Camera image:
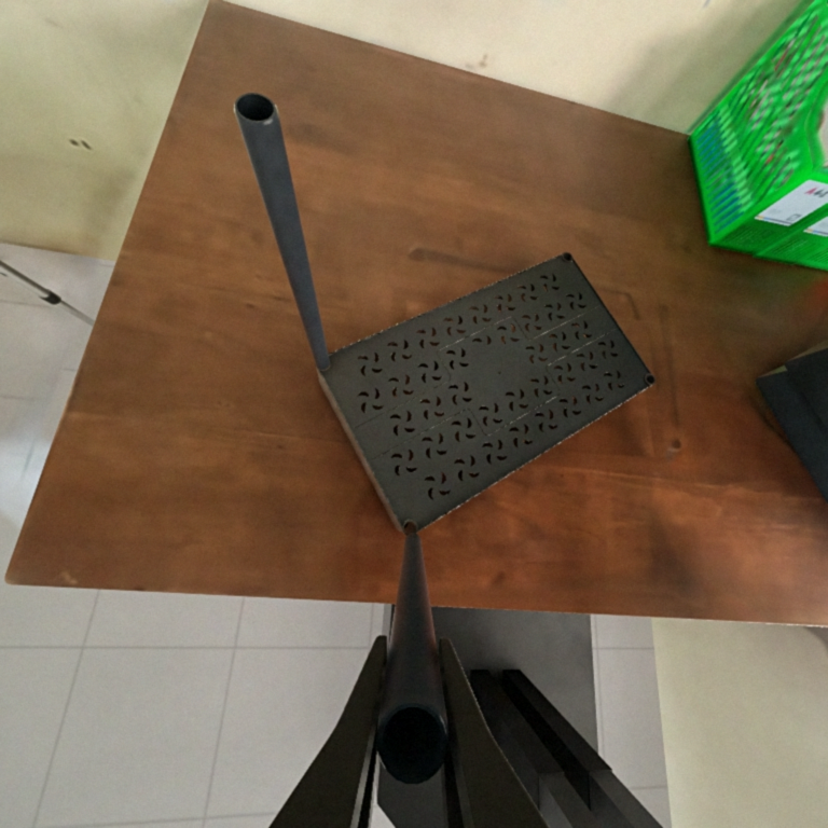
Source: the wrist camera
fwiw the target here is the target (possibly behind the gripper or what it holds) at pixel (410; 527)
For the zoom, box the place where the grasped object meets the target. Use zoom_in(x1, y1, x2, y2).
zoom_in(360, 480, 470, 590)
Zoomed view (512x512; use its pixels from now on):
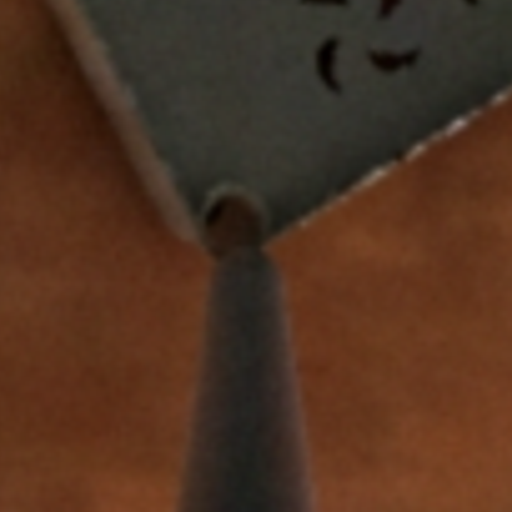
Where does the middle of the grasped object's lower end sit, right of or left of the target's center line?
right
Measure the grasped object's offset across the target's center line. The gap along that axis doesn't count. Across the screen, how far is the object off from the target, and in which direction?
2.4 mm to the right
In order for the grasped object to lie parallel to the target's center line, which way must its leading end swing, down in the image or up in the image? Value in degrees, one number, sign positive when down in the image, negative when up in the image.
1
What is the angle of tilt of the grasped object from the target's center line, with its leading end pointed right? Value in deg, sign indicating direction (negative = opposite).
9
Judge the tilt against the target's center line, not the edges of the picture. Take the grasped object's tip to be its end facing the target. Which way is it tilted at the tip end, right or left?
right
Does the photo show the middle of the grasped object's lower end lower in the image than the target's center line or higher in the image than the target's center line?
lower
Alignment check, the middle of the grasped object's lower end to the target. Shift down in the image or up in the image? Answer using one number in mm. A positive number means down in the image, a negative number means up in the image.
-10.2
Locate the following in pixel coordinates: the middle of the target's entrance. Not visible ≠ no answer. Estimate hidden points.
(233, 224)
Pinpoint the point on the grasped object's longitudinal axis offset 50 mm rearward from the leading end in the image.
(246, 316)
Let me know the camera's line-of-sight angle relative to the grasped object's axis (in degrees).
9 degrees
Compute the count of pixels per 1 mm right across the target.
4.4
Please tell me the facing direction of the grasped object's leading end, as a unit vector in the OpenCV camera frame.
[0.00, 0.21, 0.98]
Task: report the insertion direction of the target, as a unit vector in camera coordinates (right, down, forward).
[-0.17, 0.23, 0.96]
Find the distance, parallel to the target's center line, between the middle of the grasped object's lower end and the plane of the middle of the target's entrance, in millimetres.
Hard to tell when looking along the axis: probably 0 to 33 mm. A look from the side would help.
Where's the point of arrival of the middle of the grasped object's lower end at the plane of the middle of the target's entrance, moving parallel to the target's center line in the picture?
(243, 272)
